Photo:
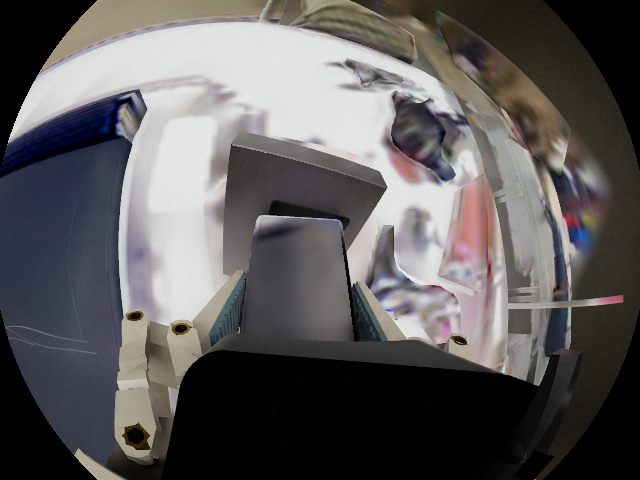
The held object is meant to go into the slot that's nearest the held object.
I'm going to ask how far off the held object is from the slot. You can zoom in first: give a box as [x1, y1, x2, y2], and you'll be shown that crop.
[240, 130, 440, 330]
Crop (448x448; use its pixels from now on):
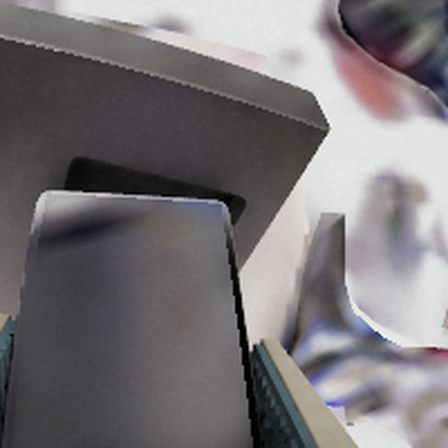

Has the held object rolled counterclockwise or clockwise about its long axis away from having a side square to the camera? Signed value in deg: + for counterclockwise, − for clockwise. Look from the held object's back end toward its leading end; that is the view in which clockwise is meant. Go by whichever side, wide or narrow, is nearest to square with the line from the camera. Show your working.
Across its leading end, its midline runs from (43, 216) to (218, 225)
Square to the camera, that would run from (44, 219) to (219, 222)
So it's rolled about 3° clockwise
Final answer: -3

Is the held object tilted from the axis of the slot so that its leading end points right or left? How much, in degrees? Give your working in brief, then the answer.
Leading end at (131, 220)
50 mm back along its center line: (130, 374)
If it were straight, that would be at (124, 368)
The difference has a component of 5.4 px right
At about 4.24 px/mm, that's 5.4 / 4.24 = 1.3 mm
Its back end leans asin(1.3 / 50) = 1° that way, so its leading end points left
Final answer: Left, 1°

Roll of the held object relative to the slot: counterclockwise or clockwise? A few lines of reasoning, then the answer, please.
Across its leading end, its midline runs from (43, 216) to (218, 225)
Matched to the slot, that would run from (44, 203) to (213, 236)
So it's rolled about 12° counterclockwise
Final answer: Counterclockwise

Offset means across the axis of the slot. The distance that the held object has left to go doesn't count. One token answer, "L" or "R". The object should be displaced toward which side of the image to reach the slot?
R

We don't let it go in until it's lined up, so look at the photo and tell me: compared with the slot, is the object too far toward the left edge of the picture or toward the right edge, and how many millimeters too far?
Toward the left edge, 5.9 mm

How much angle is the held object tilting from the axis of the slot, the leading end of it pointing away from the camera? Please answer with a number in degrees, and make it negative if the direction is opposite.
-3

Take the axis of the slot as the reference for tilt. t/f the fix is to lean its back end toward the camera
true

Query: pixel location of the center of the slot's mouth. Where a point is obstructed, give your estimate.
(151, 207)

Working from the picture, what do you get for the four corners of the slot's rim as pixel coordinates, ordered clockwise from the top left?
(71, 154), (250, 199), (218, 252), (56, 216)

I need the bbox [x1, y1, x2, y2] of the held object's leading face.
[41, 187, 226, 249]

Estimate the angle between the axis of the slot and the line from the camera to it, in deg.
42°

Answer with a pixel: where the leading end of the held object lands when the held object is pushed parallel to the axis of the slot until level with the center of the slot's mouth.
(132, 205)
